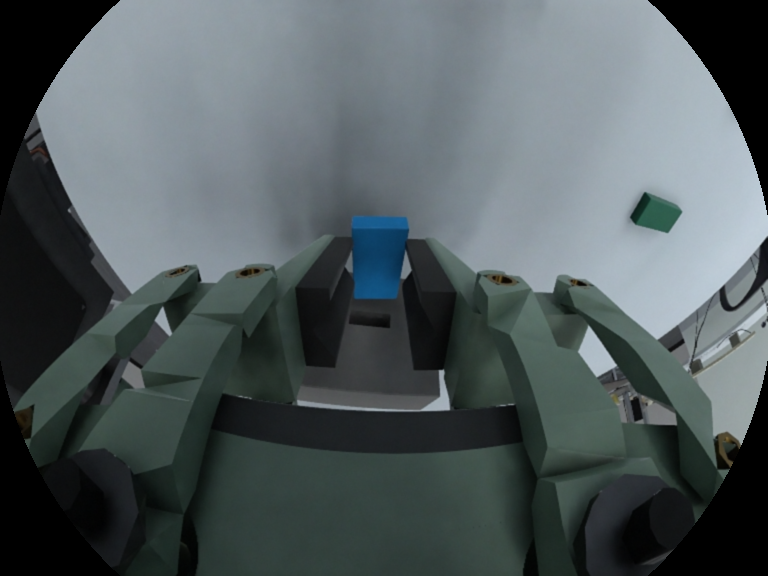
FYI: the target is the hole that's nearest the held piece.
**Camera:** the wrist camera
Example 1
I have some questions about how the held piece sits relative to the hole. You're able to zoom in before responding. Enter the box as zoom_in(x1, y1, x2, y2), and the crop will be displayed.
zoom_in(260, 190, 430, 360)
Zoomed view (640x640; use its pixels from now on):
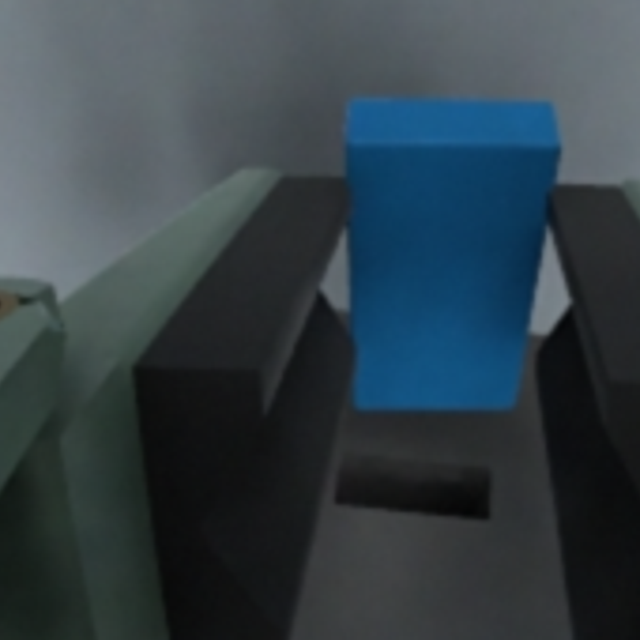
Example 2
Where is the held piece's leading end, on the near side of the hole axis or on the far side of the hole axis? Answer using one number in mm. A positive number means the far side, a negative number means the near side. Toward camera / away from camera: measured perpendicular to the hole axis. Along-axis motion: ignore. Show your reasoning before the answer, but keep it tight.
Leading end at (433, 388), hole at (414, 486)
Gap along the axis ≈ 19.0 mm
Pushed straight in, it lands at (416, 464)
Its miss has a component of 22.0 px to the far side
Scale that way ≈ 5.98 px/mm
Offset = 22.0 / 5.98 = 3.7 mm
So: +3.7
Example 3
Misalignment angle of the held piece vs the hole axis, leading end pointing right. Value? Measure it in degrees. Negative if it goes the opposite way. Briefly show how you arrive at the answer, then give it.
Leading end at (433, 388)
30 mm back along its center line: (445, 222)
If it were straight, that would be at (471, 225)
The difference has a component of 25.4 px left
At about 9.47 px/mm, that's 25.4 / 9.47 = 2.7 mm
Its back end leans asin(2.7 / 30) = 5° that way, so its leading end points right
So: +5
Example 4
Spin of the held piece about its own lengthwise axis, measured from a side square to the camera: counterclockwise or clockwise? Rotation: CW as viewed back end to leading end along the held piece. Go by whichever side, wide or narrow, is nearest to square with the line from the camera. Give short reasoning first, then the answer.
Across its leading end, its midline runs from (353, 388) to (513, 388)
Square to the camera, that would run from (354, 382) to (513, 393)
So it's rolled about 5° counterclockwise
So: counterclockwise
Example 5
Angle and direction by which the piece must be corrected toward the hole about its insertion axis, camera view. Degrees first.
4° clockwise
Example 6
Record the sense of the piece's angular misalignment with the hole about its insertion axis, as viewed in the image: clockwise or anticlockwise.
anticlockwise
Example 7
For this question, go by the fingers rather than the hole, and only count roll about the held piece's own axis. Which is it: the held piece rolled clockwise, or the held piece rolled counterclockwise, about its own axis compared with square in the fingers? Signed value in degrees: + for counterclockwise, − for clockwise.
+4
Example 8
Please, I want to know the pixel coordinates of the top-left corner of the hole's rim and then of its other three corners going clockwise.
(339, 451), (491, 468), (490, 520), (333, 504)
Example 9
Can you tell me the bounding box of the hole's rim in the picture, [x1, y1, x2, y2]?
[333, 451, 491, 520]
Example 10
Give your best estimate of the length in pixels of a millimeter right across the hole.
7.0
